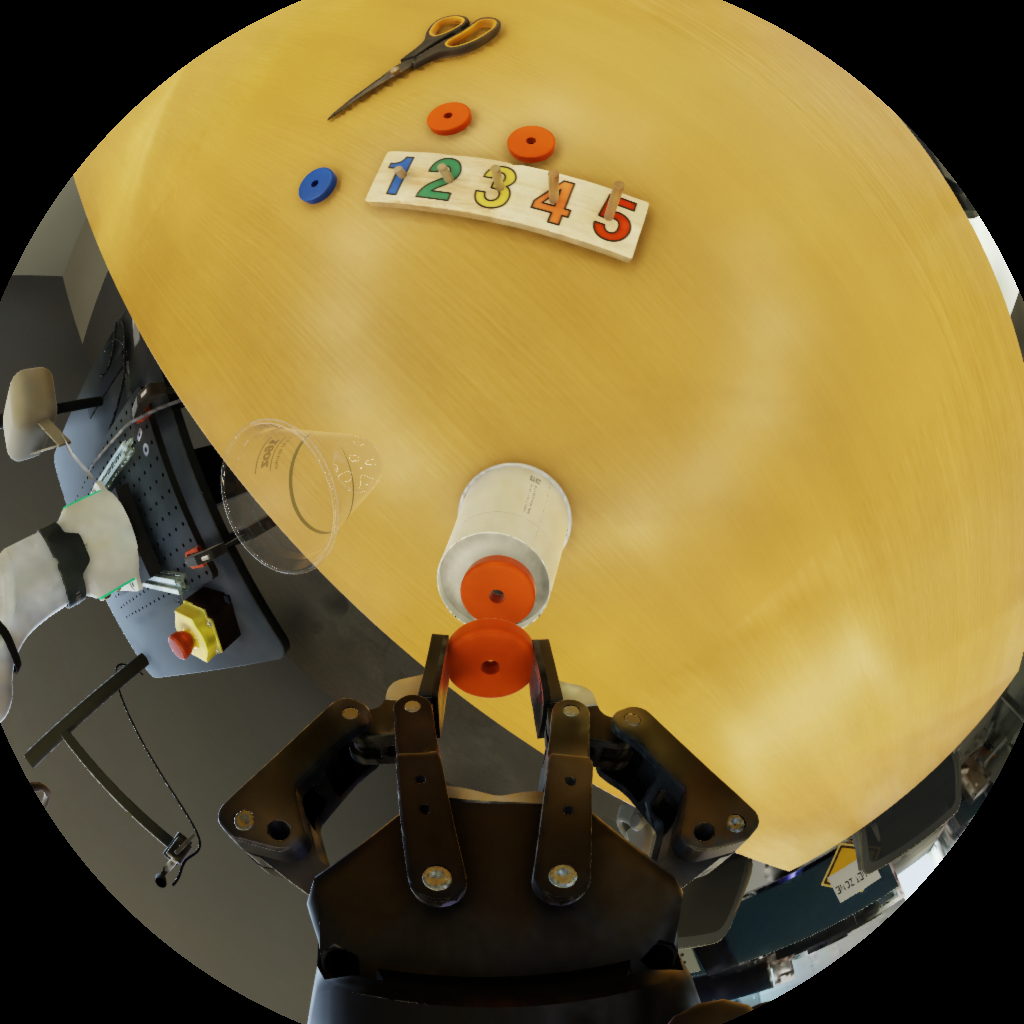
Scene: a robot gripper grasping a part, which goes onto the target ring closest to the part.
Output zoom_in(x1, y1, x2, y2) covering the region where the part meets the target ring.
zoom_in(390, 510, 570, 690)
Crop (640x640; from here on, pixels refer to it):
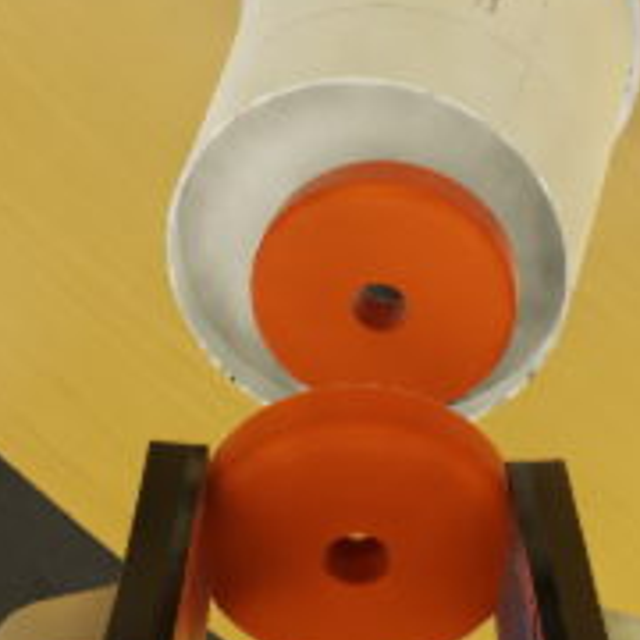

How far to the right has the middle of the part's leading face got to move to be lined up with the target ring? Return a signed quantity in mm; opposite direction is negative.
-4.0

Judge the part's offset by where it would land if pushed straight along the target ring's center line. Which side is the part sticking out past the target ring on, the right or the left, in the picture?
right

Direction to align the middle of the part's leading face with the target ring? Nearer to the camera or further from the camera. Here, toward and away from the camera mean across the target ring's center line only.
Nearer

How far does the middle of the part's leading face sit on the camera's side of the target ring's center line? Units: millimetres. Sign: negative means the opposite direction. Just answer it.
-7.1

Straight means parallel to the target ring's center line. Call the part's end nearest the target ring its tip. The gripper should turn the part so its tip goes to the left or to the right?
So the tip goes to the right.

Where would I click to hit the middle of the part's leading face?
[357, 507]

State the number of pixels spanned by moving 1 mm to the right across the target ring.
7.3

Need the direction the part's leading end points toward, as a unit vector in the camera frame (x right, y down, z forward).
[-0.05, -0.31, 0.95]

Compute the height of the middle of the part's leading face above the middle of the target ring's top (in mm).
34.4 mm

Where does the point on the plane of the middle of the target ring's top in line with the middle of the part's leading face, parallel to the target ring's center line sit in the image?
[395, 357]

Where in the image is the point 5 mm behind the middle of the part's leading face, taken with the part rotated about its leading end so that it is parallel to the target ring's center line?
[350, 533]

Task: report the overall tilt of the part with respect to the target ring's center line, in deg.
9.1 degrees
